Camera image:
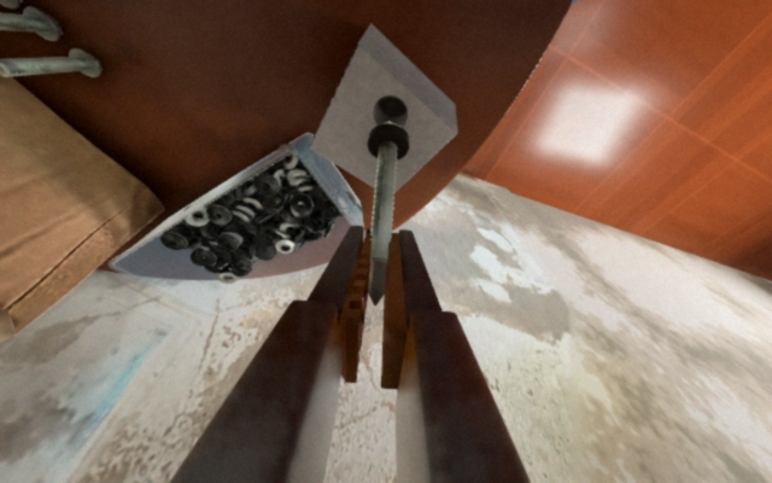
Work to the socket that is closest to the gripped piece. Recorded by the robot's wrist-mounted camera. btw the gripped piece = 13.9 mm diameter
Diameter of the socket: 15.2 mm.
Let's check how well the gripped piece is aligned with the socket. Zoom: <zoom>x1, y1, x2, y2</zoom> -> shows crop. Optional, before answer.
<zoom>240, 0, 530, 290</zoom>
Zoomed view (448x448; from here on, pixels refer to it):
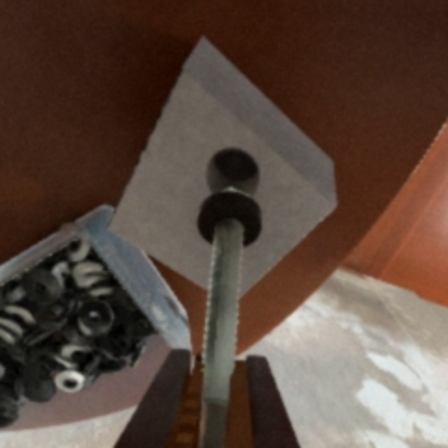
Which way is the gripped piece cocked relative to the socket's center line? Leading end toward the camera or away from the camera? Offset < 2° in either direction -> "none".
Toward
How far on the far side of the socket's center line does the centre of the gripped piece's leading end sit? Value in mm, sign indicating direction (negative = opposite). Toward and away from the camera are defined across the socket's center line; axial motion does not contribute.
-8.1
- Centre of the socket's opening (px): [232, 177]
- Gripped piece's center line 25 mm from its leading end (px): [223, 302]
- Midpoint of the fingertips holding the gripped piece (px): [216, 388]
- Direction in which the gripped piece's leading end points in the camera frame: [0.07, -0.94, 0.34]
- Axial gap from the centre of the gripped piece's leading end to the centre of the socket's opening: 27.4 mm
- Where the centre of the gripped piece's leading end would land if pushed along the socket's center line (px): [244, 148]
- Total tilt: 16°
